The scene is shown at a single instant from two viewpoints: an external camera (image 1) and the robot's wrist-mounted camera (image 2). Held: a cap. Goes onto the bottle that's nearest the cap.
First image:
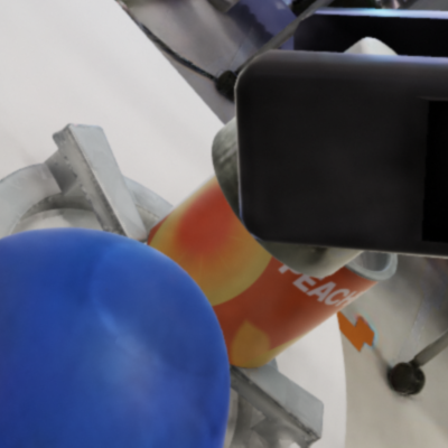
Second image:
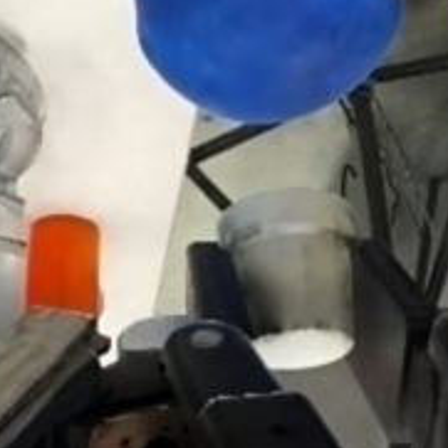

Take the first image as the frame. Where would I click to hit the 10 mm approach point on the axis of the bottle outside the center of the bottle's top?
[235, 286]

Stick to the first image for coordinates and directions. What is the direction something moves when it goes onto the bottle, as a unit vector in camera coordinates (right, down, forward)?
[-0.75, 0.59, 0.28]

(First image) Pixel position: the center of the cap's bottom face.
[277, 200]

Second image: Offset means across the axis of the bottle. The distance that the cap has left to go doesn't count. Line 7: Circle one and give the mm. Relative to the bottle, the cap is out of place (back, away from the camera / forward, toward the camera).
Back, away from the camera, 5 mm

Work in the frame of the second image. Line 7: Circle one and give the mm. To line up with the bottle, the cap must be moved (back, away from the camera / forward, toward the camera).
Forward, toward the camera, 5 mm

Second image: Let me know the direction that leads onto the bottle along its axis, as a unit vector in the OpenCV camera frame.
[0.03, -0.86, 0.51]

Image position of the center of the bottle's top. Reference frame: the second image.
[288, 99]

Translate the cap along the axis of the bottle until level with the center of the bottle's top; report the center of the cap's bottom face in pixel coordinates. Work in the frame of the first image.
[164, 289]

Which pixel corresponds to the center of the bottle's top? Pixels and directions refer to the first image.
[187, 322]

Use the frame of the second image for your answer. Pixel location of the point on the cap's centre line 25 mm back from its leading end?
[297, 352]

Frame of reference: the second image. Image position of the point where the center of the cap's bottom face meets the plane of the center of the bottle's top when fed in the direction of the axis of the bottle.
[275, 116]

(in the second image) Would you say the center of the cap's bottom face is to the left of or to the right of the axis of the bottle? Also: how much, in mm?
left, 3 mm

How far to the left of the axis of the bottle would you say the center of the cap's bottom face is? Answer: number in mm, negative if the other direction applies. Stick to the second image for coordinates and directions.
3

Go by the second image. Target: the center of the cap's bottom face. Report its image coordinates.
[285, 222]

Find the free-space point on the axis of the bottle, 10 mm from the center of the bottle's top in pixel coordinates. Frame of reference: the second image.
[293, 143]
